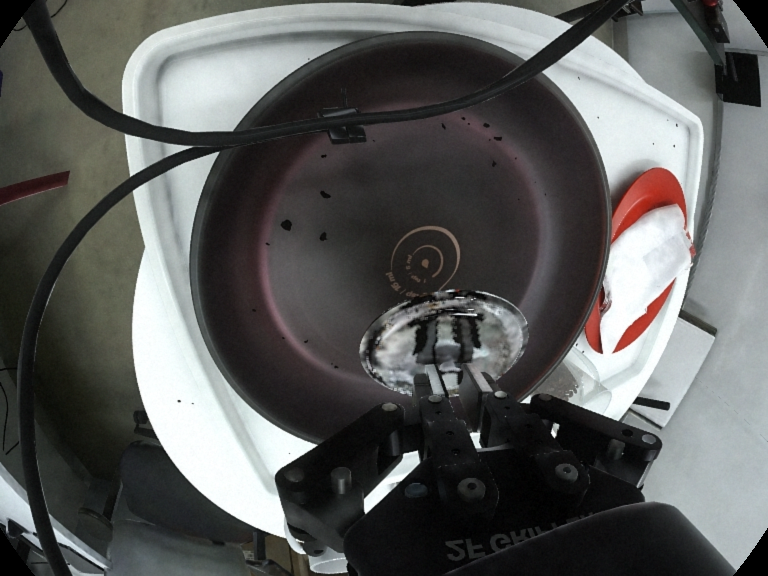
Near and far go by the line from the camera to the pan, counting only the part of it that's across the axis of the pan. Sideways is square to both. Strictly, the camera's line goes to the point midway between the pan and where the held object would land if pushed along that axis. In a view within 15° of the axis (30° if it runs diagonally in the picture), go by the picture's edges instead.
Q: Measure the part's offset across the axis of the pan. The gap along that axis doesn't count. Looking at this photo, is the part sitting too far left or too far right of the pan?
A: It's sitting too far left.
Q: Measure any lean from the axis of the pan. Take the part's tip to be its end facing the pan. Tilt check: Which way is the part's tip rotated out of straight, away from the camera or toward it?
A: The tip is rotated 4° toward the camera.
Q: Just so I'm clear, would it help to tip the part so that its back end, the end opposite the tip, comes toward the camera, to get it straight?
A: Yes
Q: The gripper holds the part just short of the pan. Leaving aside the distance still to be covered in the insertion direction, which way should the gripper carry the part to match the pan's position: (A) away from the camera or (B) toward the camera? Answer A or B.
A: B
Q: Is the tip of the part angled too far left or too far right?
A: Too far right
